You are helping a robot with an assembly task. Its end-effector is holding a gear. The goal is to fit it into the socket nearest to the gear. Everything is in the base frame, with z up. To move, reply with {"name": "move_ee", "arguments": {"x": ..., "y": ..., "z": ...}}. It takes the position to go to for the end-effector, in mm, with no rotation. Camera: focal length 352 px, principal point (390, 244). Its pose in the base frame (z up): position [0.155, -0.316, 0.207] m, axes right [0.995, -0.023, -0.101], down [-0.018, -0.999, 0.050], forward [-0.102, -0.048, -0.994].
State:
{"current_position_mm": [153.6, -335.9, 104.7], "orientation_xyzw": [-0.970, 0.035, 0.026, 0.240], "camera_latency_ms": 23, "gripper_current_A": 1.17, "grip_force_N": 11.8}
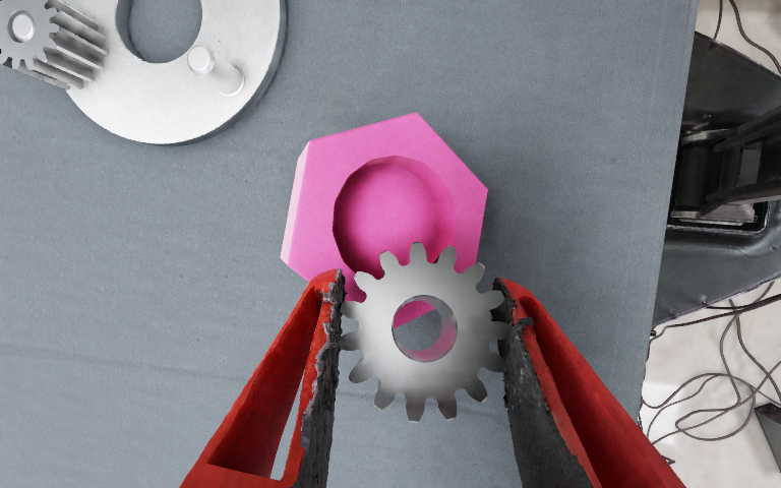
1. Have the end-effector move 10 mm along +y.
{"name": "move_ee", "arguments": {"x": 153.6, "y": -325.9, "z": 104.7}}

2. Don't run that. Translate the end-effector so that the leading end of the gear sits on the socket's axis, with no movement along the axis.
{"name": "move_ee", "arguments": {"x": 154.7, "y": -304.1, "z": 104.1}}

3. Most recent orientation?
[-0.970, 0.035, 0.026, 0.240]
